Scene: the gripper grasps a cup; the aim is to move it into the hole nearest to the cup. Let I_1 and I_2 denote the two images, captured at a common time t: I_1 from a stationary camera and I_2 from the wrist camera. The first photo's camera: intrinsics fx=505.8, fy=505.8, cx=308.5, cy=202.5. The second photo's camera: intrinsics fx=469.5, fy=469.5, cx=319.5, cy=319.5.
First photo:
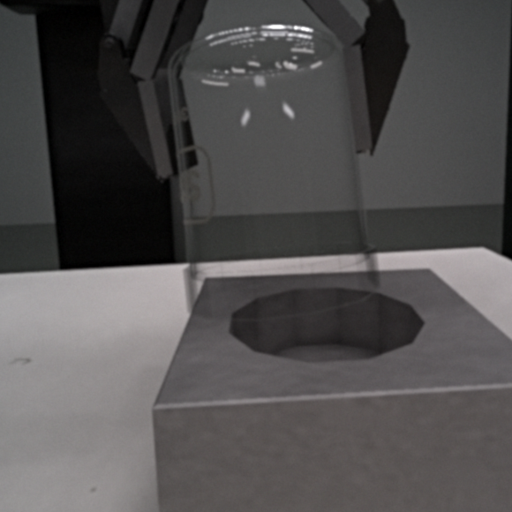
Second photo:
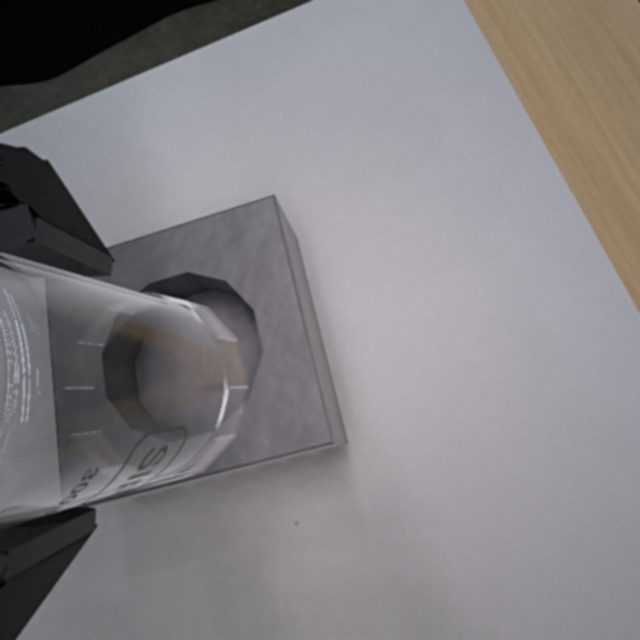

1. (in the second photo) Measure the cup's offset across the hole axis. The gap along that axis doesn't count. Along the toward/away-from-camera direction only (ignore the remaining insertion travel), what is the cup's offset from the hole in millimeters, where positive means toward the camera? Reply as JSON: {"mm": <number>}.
{"mm": 4.4}

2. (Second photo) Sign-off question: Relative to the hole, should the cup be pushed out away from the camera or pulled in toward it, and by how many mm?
Out away from the camera, 4.4 mm

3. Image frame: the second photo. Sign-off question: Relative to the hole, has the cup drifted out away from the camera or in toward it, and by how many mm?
In toward the camera, 4.4 mm

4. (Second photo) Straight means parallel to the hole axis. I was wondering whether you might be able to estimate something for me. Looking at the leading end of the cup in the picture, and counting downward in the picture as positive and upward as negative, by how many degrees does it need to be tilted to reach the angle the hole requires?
+8°

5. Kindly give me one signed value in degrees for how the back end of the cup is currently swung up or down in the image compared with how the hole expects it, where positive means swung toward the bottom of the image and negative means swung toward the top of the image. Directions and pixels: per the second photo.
+8°

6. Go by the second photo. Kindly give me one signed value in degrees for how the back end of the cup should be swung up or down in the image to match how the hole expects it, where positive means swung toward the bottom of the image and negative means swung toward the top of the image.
-8°

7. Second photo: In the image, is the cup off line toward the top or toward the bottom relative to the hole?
Toward the bottom

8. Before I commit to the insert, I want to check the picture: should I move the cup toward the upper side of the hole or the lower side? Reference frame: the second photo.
Move it toward the upper side in the picture.

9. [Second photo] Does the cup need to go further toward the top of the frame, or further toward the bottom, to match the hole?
Further toward the top

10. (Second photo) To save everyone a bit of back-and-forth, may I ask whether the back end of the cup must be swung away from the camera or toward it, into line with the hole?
Toward

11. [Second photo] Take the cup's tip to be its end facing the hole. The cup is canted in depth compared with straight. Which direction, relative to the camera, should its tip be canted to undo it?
Away from the camera
